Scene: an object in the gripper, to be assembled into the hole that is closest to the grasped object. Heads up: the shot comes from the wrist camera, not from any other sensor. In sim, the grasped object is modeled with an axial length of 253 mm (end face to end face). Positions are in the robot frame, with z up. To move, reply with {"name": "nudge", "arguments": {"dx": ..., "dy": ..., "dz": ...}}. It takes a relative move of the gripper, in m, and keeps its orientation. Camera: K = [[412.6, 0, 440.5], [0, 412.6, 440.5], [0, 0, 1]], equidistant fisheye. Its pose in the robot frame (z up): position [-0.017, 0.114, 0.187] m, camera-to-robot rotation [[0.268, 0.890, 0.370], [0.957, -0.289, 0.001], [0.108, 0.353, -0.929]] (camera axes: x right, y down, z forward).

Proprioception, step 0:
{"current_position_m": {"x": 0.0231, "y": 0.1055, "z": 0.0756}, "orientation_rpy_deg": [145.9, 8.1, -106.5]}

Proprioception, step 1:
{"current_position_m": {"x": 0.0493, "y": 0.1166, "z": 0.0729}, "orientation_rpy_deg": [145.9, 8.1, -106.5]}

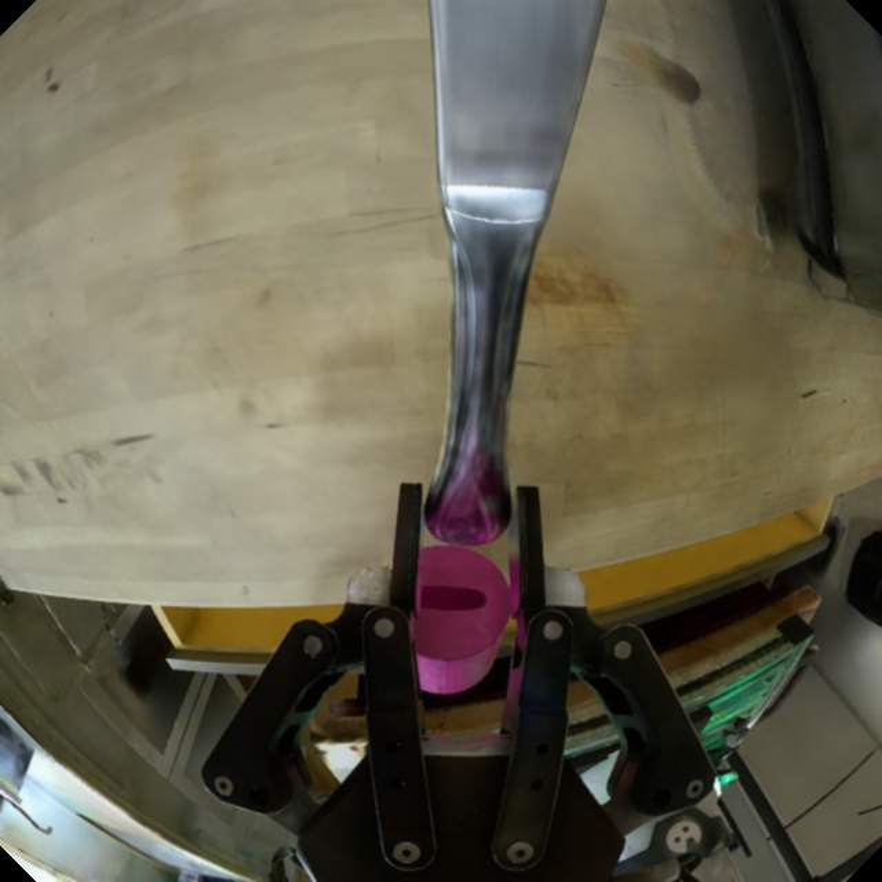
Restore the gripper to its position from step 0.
{"name": "nudge", "arguments": {"dx": -0.0262, "dy": -0.0111, "dz": 0.0027}}
